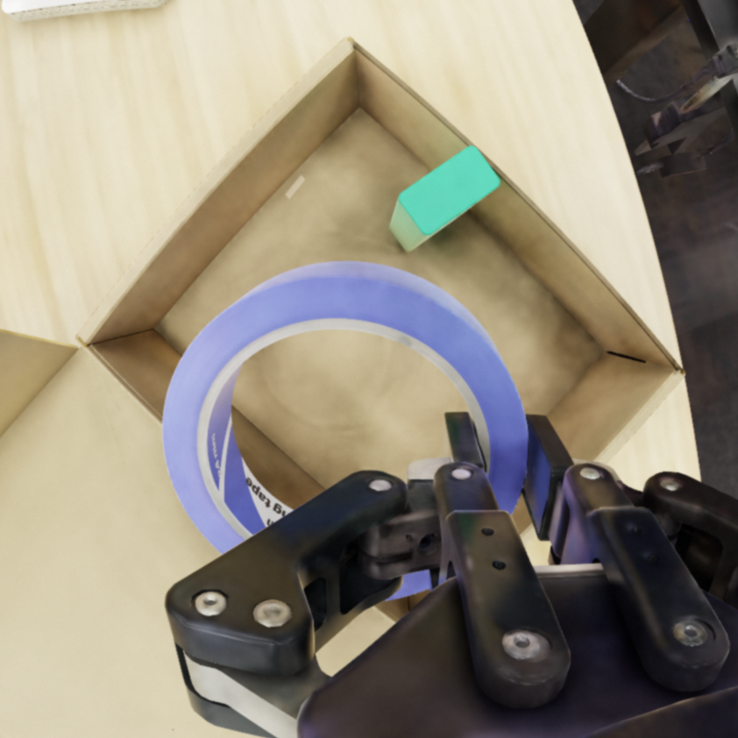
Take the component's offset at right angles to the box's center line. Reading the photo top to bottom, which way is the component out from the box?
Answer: Toward the bottom
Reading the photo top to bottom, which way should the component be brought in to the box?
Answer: Toward the top
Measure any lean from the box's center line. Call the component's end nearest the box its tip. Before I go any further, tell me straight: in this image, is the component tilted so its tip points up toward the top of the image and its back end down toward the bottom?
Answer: Yes
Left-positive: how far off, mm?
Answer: 11.4 mm
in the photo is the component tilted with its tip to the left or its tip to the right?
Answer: right
